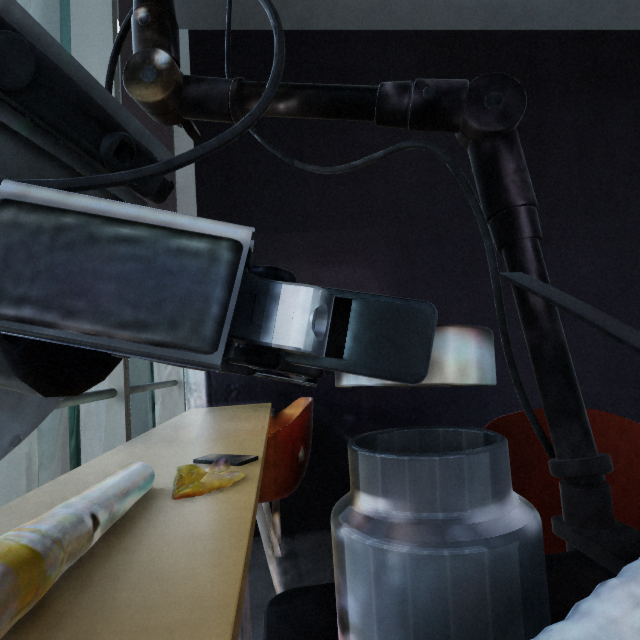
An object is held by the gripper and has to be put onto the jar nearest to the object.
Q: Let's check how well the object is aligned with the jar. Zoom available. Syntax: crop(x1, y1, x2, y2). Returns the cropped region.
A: crop(260, 280, 530, 550)
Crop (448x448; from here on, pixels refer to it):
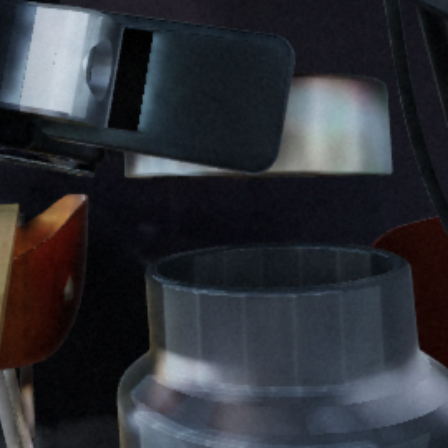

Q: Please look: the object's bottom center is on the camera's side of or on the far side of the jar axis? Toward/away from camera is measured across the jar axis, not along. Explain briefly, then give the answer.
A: Bottom at [253, 176], jar at [271, 260]
Gap along the axis ≈ 15.0 mm
Pushed straight on, it lands at [260, 257]
Its miss has a component of 4.0 px away from the camera
Scale that way ≈ 0.92 px/mm
Offset = 4.0 / 0.92 = 4.3 mm
=> Far side

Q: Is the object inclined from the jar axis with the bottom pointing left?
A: Yes

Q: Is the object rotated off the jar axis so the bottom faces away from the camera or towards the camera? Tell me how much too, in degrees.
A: Towards, 4°
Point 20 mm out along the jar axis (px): [261, 150]
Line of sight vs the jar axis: 80°
